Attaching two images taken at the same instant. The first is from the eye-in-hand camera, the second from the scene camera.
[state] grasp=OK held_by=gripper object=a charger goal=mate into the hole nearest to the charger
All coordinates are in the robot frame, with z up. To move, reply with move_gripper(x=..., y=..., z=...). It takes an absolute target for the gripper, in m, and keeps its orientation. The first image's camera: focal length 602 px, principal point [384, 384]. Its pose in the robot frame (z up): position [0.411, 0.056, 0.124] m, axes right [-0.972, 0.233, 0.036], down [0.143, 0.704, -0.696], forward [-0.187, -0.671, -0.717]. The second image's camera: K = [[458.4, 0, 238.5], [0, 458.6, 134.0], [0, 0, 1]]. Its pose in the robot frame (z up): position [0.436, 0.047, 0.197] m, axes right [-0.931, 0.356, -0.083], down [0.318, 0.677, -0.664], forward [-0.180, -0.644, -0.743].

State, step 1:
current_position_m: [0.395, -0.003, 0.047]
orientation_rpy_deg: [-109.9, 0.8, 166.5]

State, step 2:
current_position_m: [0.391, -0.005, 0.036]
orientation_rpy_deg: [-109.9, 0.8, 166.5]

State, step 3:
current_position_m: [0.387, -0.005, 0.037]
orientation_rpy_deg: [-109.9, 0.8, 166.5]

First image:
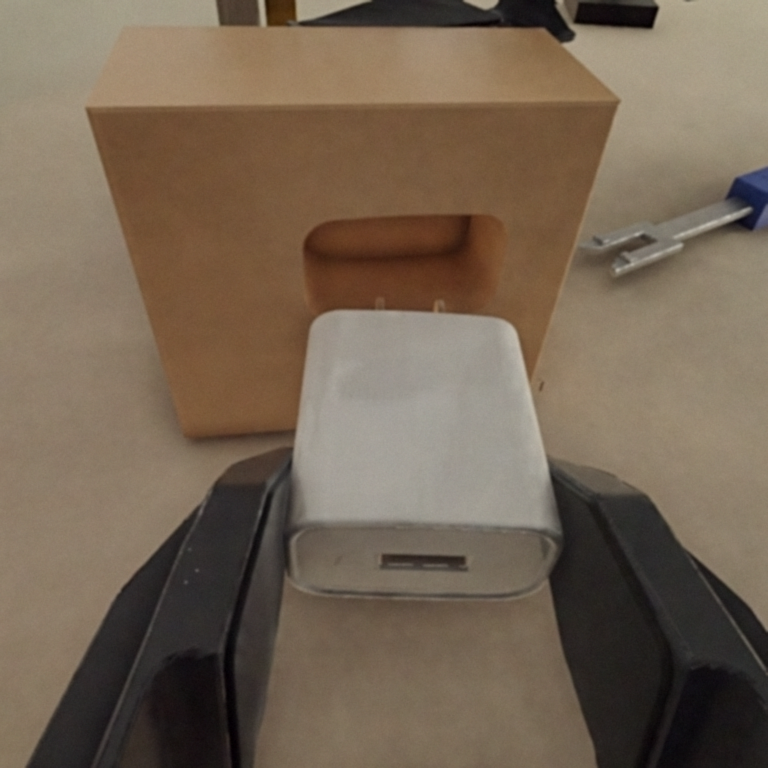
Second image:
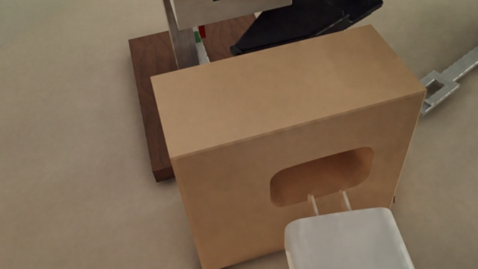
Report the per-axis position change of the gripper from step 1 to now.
[-0.008, -0.002, -0.010]
